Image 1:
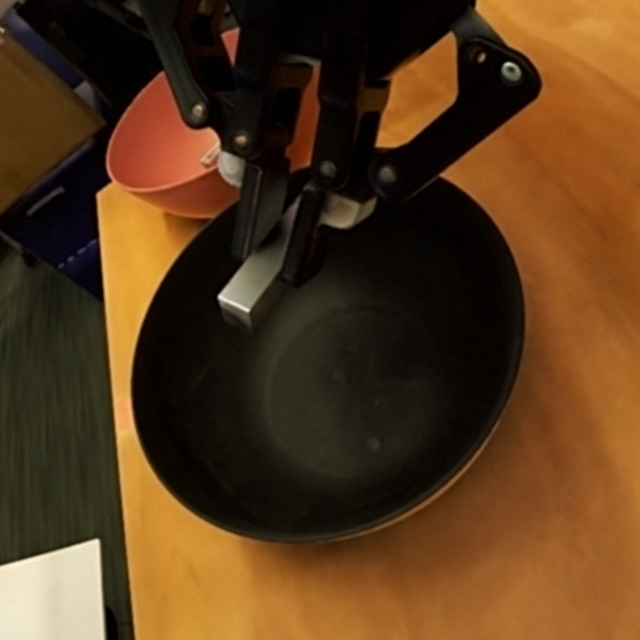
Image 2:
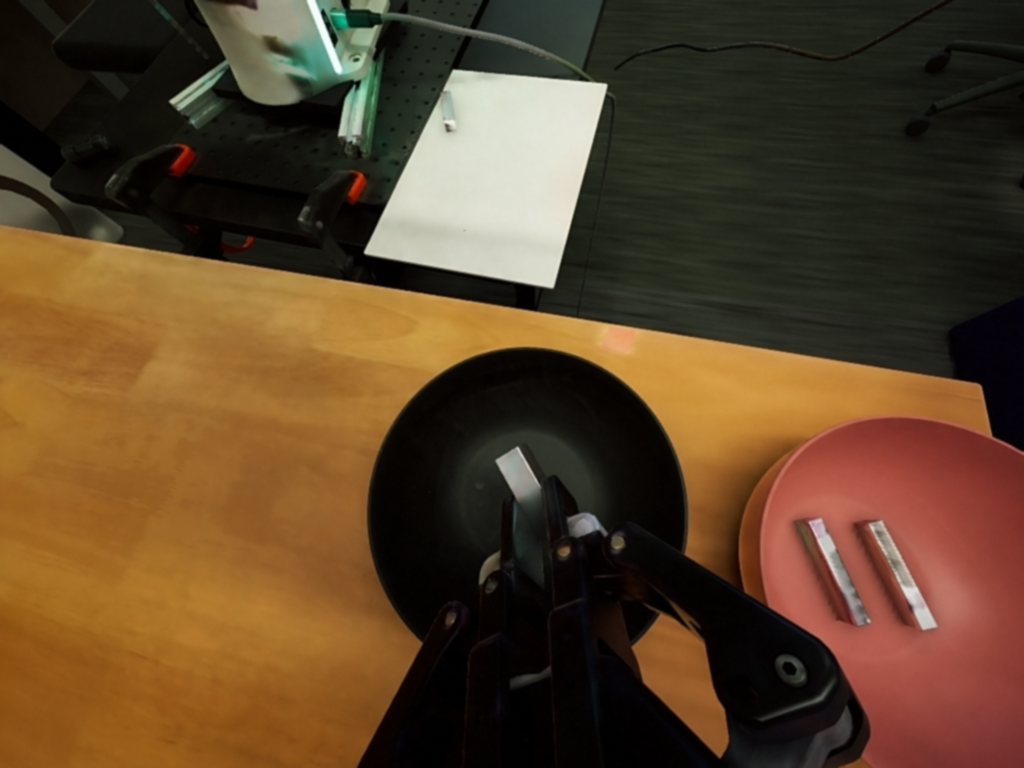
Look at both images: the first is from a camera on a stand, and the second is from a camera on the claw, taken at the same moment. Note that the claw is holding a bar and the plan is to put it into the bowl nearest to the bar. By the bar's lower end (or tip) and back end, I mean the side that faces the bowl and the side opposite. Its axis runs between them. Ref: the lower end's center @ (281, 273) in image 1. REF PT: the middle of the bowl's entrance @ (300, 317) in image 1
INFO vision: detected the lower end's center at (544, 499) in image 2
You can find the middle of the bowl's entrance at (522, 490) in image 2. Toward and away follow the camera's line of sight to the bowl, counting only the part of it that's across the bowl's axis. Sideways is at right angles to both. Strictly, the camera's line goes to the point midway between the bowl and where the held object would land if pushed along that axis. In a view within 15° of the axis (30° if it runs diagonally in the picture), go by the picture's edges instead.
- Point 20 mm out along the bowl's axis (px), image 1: (278, 290)
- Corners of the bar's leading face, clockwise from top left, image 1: (303, 219), (331, 230), (254, 337), (225, 321)
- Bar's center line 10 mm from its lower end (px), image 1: (279, 257)
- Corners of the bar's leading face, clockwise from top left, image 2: (504, 453), (526, 441), (587, 547), (563, 558)
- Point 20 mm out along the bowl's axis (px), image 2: (521, 488)
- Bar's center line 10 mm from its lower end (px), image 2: (541, 505)
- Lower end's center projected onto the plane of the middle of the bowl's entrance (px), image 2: (544, 500)
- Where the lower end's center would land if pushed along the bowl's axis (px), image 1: (296, 292)
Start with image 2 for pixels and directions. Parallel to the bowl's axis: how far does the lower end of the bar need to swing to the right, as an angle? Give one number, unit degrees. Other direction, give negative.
-10
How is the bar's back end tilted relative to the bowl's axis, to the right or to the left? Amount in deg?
10° left
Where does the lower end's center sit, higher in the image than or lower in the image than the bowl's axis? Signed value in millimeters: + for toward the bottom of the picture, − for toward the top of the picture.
4.8
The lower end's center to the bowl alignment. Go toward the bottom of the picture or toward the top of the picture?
Up
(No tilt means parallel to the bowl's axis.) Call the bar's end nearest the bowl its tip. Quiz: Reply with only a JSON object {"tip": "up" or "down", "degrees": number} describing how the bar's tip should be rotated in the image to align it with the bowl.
{"tip": "down", "degrees": 19}
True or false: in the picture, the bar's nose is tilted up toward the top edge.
True
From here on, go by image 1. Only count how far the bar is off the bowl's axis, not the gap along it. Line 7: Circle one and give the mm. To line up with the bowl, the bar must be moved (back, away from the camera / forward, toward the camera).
Forward, toward the camera, 11.2 mm
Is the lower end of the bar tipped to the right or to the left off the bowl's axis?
Left
